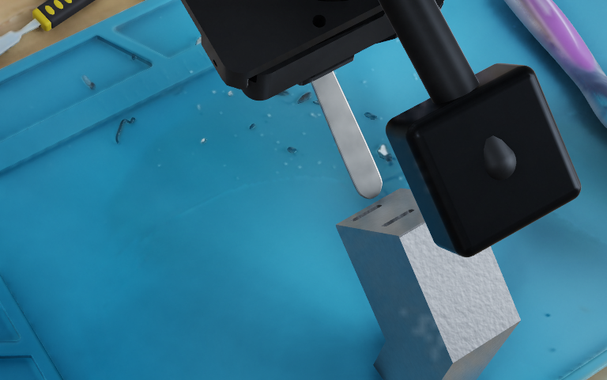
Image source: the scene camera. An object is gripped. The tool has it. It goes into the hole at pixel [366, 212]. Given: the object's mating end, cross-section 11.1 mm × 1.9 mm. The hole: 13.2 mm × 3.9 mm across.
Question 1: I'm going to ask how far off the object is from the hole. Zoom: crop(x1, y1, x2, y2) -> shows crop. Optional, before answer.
crop(300, 70, 460, 230)
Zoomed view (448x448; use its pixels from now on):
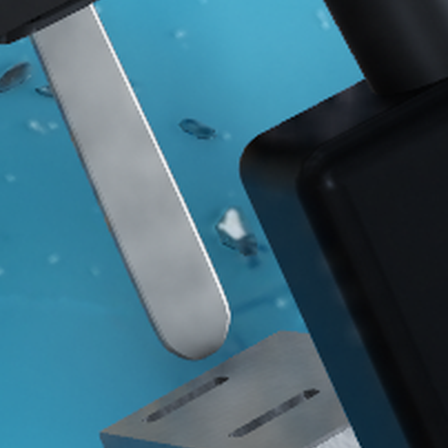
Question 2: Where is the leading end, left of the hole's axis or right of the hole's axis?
Right
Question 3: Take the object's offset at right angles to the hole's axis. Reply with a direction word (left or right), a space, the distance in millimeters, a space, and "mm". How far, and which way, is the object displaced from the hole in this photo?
right 5.1 mm
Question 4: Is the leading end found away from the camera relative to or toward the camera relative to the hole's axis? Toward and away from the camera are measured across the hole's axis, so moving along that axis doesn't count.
Away
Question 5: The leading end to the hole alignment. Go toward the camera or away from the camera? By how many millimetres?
Toward, 8.3 mm
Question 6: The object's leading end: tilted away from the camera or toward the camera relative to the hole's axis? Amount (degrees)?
Away, 4 deg
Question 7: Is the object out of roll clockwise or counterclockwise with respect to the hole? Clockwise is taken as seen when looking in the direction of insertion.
Clockwise
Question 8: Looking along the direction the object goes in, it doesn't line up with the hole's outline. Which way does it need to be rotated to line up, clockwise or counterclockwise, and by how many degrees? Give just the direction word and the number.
counterclockwise 9
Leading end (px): (208, 355)
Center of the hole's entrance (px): (185, 399)
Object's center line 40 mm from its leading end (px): (92, 92)
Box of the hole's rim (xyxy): [142, 376, 228, 422]
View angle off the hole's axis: 75 deg
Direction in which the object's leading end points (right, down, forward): [0.40, 0.87, 0.29]
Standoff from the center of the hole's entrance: 2.2 mm
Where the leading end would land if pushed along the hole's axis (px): (214, 369)
